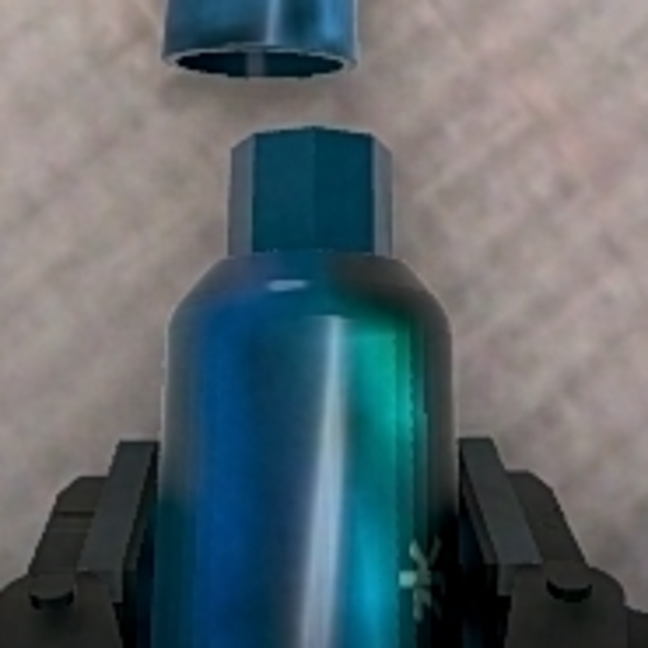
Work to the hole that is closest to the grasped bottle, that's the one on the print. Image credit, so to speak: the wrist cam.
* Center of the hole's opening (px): [260, 64]
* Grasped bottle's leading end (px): [311, 150]
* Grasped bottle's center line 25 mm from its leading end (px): [309, 322]
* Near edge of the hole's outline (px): [258, 50]
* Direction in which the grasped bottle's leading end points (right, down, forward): [0.00, -0.94, 0.34]
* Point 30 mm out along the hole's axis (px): [255, 270]
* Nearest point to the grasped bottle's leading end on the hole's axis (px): [258, 149]
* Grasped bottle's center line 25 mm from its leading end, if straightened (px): [308, 324]
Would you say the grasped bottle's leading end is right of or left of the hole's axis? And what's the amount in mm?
8 mm right
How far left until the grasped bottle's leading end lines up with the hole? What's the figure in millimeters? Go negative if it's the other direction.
8
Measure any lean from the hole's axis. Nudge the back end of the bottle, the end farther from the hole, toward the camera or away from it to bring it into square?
Away from it
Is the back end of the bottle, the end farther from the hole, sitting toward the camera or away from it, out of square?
Toward the camera
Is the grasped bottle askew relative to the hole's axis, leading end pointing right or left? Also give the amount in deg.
0 degrees
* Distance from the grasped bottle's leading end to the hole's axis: 8 mm
